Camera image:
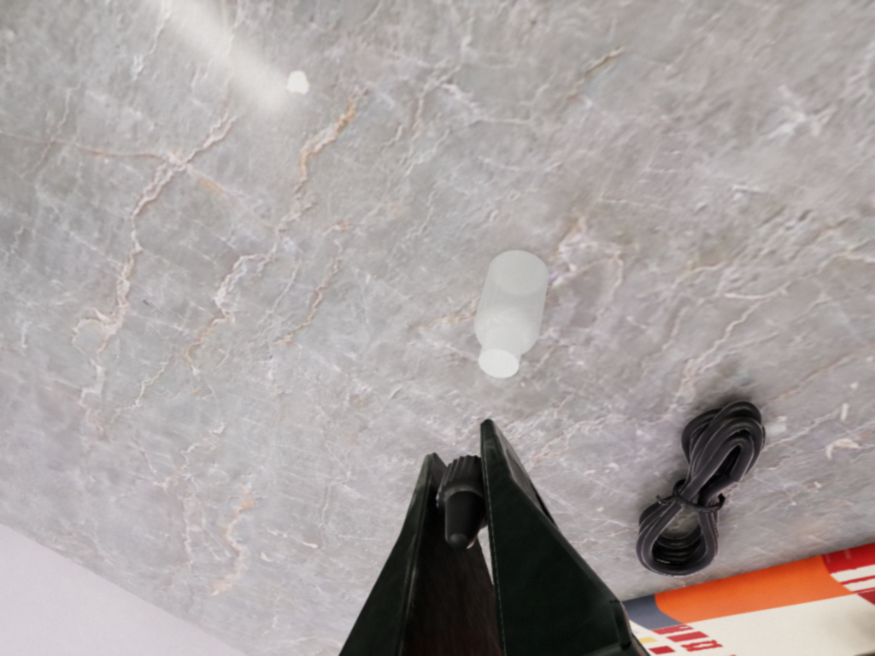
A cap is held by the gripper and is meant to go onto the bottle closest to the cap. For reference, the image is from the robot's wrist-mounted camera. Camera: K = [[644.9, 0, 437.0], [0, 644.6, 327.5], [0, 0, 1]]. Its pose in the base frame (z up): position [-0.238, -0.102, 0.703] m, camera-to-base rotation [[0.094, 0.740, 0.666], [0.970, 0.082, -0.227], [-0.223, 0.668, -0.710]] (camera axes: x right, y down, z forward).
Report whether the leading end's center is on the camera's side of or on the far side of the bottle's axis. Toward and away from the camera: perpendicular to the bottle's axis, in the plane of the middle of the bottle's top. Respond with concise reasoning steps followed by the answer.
Leading end at [472, 481], bottle at [498, 363]
Gap along the axis ≈ 35.0 mm
Pushed straight on, it lands at [494, 382]
Its miss has a component of 18.8 px away from the camera
Scale that way ≈ 2.33 px/mm
Offset = 18.8 / 2.33 = 8.1 mm
=> Far side
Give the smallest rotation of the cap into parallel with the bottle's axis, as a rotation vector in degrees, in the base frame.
[5, 25, 0]
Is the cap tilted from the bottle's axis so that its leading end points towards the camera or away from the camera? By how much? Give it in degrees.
Away, 25 degrees
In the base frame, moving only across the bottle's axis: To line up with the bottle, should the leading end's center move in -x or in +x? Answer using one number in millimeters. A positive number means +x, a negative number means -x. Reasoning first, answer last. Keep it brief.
Move right ≈ 0.1 mm, along [0.18, 0.98, 0.00]
Move away from the camera ≈ -8.1 mm, along [0.98, -0.18, 0.00]
x: 0.1 × 0.18 + -8.1 × 0.98 = -7.9 mm
=> -7.9
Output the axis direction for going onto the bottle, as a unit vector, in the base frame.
[0.00, 0.00, -1.00]
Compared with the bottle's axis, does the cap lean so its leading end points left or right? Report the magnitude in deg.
0 degrees
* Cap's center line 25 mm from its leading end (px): [459, 540]
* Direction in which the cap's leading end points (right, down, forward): [0.17, -0.30, 0.94]
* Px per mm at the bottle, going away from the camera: 2.4
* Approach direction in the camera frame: [0.22, -0.67, 0.71]
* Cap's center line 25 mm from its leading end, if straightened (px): [452, 571]
